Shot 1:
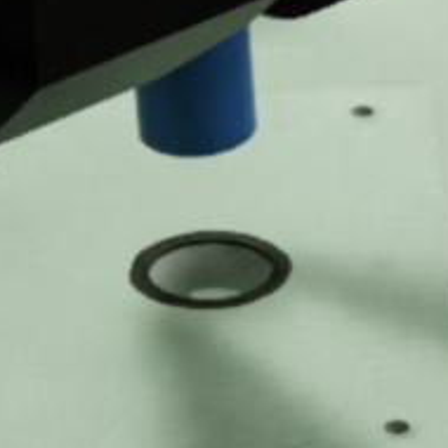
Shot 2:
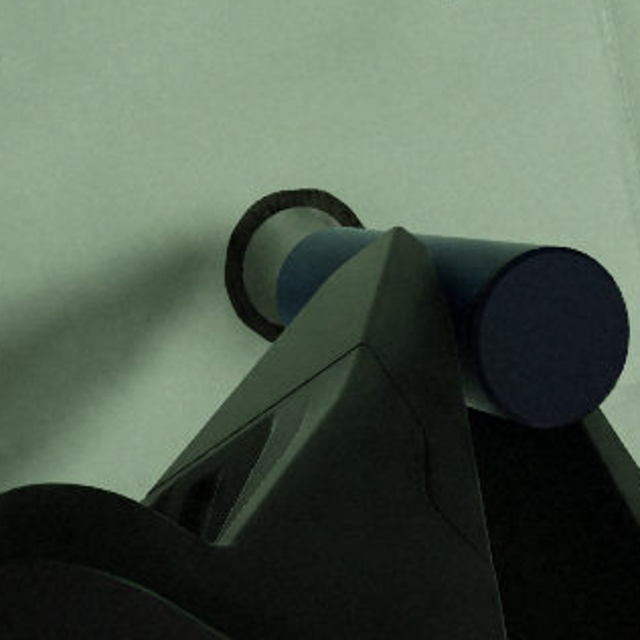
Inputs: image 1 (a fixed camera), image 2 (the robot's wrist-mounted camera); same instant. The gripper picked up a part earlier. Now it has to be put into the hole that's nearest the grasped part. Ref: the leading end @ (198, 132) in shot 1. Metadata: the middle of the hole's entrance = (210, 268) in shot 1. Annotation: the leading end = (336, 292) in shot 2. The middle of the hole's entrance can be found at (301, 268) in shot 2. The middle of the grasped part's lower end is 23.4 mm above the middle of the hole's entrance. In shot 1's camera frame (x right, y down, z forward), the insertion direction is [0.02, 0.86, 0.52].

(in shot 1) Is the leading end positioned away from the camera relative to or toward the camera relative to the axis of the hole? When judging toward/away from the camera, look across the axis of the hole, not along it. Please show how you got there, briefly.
Shot 1: leading end at (198, 132), hole at (210, 268)
Shot 2: leading end at (336, 292), hole at (301, 268)
Let g be the gap along the axis, d the offset away from shot 1's camera, and s the offset to the right in shot 1
s ≈ -1.0 mm
In shot 1 it looks 18.4 mm out along the axis: 0.87 g + 0.49 d = 18.4
In shot 2 it looks 4.9 mm out along the axis: 0.37 g + 0.78 d + 0.51 s = 4.9
Solving: g = 23.5 mm, d = -4.2 mm
=> toward
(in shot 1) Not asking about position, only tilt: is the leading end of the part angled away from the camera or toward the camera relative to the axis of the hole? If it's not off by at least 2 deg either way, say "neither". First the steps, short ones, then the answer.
Leading end at (198, 132)
10 mm back along its center line: (192, 65)
If it were straight, that would be at (195, 65)
The difference has a component of 0.5 px away from the camera
At about 3.34 px/mm, that's 0.5 / 3.34 = 0.1 mm
Its rear end leans asin(0.1 / 10) = 1° that way, so its leading end points toward the camera
=> neither
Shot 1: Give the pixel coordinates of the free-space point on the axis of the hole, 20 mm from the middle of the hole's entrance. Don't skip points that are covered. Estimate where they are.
(205, 140)
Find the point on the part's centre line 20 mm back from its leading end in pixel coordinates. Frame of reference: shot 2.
(408, 307)
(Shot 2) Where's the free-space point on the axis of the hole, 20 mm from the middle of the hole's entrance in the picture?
(358, 286)
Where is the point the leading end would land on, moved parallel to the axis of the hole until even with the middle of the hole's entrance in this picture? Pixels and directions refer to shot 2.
(271, 270)
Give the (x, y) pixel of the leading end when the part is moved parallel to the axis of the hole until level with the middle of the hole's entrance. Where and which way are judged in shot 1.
(203, 284)
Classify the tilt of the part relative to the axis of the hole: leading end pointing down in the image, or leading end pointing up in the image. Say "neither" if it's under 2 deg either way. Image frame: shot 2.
down
